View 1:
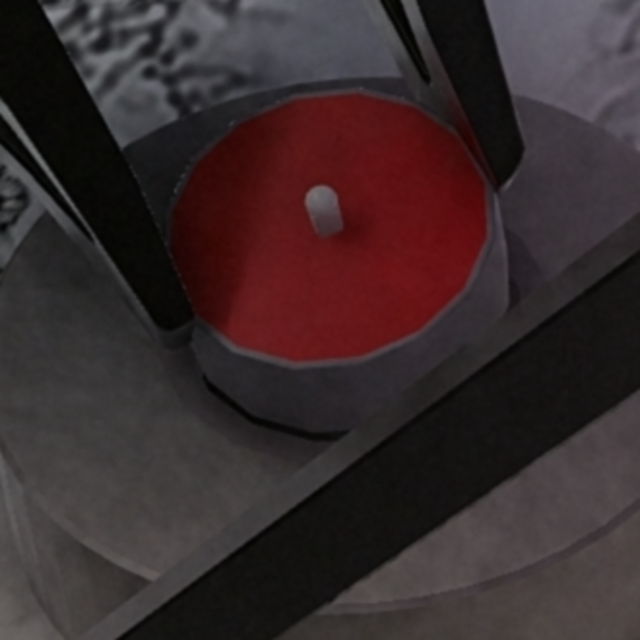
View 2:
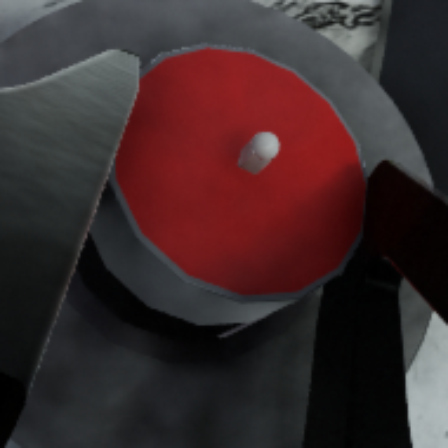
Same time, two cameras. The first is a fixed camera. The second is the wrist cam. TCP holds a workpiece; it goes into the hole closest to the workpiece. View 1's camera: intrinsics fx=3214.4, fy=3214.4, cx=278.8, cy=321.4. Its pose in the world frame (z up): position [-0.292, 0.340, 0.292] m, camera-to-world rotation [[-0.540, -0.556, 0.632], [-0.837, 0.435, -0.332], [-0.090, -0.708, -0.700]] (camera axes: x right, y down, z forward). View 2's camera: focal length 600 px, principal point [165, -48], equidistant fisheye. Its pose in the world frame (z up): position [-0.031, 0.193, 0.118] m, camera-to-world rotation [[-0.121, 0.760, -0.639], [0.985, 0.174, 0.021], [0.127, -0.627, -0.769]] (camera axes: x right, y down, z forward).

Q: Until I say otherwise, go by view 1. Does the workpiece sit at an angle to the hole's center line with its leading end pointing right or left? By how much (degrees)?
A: 5° right
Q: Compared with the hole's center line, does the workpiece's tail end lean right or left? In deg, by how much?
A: 5° left
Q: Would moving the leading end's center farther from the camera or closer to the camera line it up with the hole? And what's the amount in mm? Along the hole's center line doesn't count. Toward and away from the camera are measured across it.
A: 1.6 mm farther
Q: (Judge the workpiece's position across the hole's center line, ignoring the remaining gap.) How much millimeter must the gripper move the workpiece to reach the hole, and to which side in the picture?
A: 0.7 mm to the right
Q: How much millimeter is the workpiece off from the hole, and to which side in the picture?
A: 0.7 mm to the left
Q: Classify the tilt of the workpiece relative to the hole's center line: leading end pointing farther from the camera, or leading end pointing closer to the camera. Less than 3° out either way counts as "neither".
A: farther
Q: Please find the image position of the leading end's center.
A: [345, 291]
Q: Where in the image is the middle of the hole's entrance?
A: [354, 319]
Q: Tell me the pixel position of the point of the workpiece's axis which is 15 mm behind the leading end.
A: [326, 219]
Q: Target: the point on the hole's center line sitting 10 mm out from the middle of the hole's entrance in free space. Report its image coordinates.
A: [348, 258]
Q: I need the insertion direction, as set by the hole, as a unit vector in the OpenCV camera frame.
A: [0.09, 0.71, 0.70]
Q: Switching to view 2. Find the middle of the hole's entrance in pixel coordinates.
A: [191, 216]
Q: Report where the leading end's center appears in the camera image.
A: [209, 201]
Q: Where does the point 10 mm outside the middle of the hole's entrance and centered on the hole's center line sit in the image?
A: [203, 200]
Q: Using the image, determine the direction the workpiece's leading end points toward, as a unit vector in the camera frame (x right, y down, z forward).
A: [-0.32, 0.69, 0.65]
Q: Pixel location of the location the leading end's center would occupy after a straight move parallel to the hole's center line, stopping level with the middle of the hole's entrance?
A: [201, 211]
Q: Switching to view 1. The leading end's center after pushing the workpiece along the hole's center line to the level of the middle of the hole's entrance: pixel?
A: [349, 329]
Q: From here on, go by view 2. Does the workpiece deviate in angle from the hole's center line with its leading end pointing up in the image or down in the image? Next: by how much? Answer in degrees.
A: 7° down
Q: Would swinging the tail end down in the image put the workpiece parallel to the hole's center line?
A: yes
